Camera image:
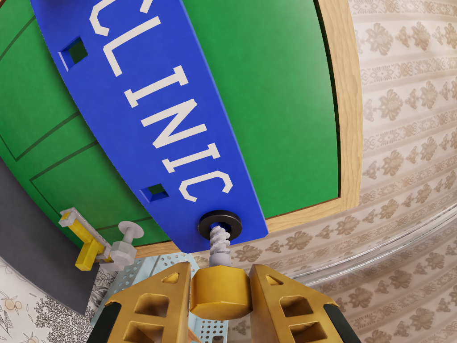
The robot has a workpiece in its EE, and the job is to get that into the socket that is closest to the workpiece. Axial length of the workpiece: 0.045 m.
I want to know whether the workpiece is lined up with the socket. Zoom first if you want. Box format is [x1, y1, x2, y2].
[180, 180, 300, 300]
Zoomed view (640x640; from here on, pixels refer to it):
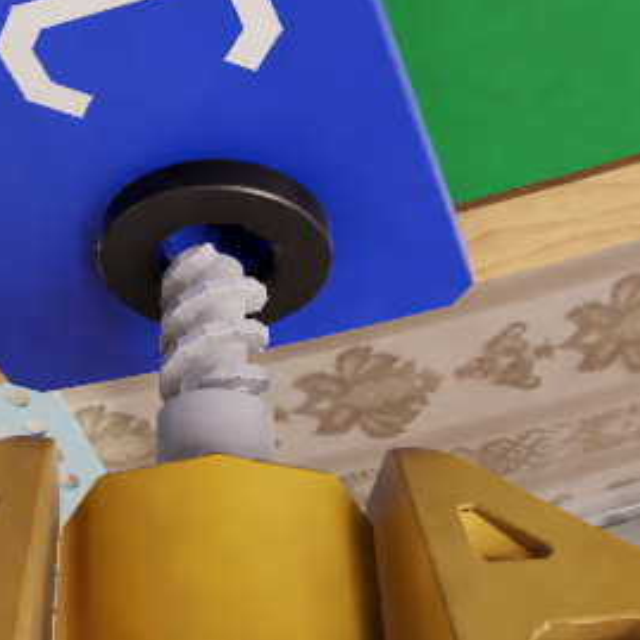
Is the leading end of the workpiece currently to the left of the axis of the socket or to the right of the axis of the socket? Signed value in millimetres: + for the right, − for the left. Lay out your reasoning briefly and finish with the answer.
Leading end at x=212, y=270, socket at x=215, y=266
Gap along the axis ≈ 2.7 mm
Pushed straight in, it lands at x=212, y=249
Its miss has a component of 2.8 px to the left
Scale that way ≈ 9.9 px/mm
Offset = 2.8 / 9.9 = 0.3 mm
Answer: -0.3
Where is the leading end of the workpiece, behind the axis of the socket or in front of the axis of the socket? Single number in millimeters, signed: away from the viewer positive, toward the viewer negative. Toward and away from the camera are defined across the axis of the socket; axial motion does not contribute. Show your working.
Leading end at x=212, y=270, socket at x=215, y=266
Gap along the axis ≈ 2.7 mm
Pushed straight in, it lands at x=212, y=249
Its miss has a component of 16.8 px toward the viewer
Scale that way ≈ 6.23 px/mm
Offset = 16.8 / 6.23 = 2.7 mm
Answer: -2.7
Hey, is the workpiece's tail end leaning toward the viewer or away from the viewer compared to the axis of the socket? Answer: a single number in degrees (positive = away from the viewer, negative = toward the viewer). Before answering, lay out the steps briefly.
If it were straight, the workpiece would be seen about 51° from end-on
It's seen about 51° from end-on
Its tail end leans 51 - 51 = 0°
Answer: 0
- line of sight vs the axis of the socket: 51 deg
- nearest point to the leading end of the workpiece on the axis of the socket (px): x=215, y=286
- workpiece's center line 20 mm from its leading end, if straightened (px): x=213, y=443
